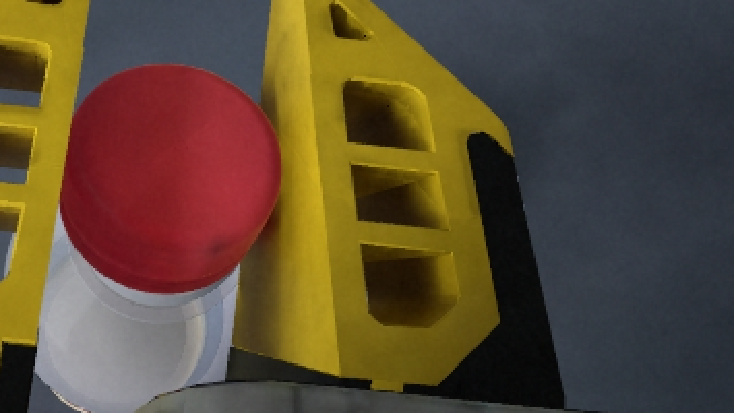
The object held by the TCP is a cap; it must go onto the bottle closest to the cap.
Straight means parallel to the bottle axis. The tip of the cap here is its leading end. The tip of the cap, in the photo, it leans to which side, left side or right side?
left
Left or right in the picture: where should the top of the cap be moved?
Left
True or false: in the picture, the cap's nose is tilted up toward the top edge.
False
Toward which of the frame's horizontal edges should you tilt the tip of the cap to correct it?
Toward the top edge
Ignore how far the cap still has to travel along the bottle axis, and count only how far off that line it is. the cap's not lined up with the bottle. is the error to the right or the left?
to the left
